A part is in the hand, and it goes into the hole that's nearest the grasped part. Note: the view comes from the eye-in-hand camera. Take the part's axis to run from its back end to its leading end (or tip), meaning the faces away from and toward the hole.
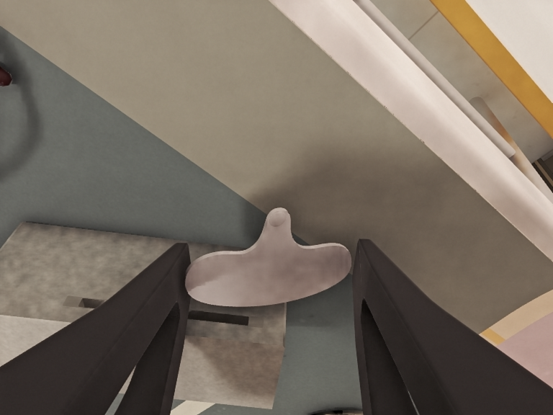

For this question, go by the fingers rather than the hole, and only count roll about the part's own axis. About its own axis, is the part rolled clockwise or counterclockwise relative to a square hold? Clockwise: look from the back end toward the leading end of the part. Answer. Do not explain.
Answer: Counterclockwise
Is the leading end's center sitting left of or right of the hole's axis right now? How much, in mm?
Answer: Right, 26.6 mm
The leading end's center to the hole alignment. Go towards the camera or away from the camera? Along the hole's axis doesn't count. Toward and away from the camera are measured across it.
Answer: Away
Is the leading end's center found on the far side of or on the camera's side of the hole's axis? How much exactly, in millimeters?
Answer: Camera's side, 3.6 mm
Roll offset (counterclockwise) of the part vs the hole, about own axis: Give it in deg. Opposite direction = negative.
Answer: +20
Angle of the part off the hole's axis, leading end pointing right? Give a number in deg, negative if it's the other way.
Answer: -1
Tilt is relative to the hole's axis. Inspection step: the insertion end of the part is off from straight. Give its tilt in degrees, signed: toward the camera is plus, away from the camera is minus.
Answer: 12°
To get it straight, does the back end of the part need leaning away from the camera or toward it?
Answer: Toward the camera
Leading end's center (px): (267, 303)
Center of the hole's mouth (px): (164, 311)
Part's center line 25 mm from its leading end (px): (278, 217)
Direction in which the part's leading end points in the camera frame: [-0.11, 0.89, 0.43]
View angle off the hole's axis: 40 degrees
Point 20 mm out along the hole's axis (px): (162, 257)
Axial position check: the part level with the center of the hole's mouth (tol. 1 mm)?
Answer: No
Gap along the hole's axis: 8.7 mm
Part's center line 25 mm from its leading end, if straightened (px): (279, 230)
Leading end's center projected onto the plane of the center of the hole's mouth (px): (264, 325)
